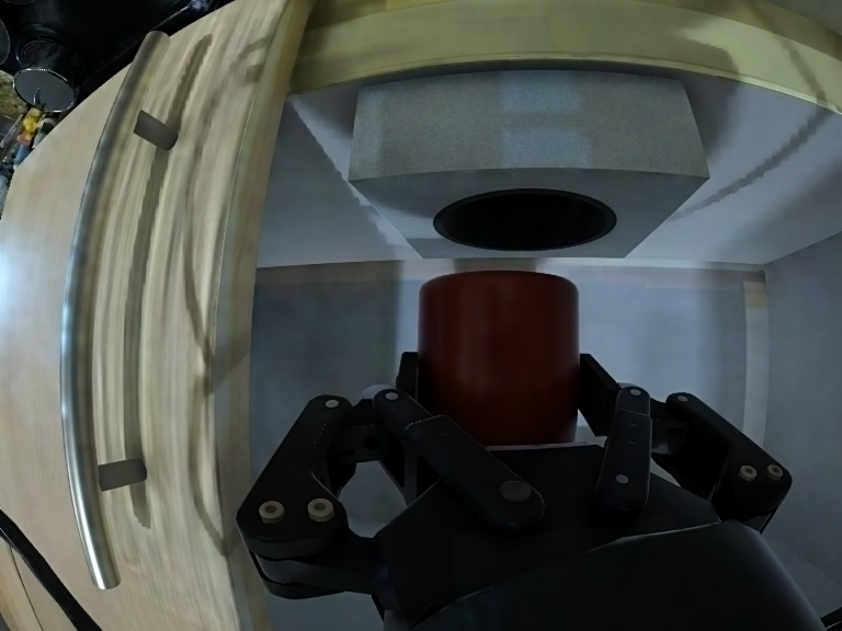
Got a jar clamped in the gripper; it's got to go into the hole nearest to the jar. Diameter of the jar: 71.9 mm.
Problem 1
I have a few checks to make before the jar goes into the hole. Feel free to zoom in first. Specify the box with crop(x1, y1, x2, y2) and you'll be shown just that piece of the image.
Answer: crop(330, 110, 740, 520)
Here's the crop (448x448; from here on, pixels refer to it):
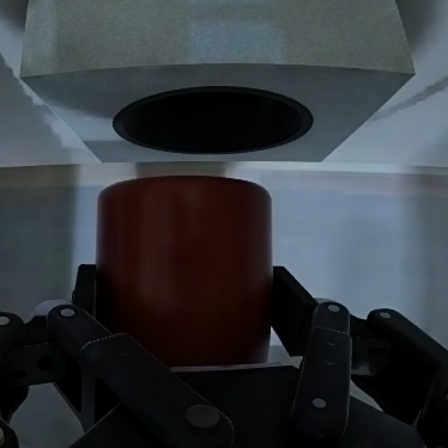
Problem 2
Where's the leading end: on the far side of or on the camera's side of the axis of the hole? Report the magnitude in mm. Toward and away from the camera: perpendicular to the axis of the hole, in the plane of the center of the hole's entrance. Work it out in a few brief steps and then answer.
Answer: Leading end at (184, 191), hole at (213, 128)
Gap along the axis ≈ 24.9 mm
Pushed straight in, it lands at (183, 133)
Its miss has a component of 5.3 px away from the camera
Scale that way ≈ 0.77 px/mm
Offset = 5.3 / 0.77 = 6.9 mm
So: far side, 6.9 mm
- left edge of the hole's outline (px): (124, 130)
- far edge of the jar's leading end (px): (186, 203)
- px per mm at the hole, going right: 2.4
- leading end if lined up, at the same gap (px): (215, 188)
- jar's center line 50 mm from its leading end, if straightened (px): (181, 313)
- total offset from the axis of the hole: 14.3 mm
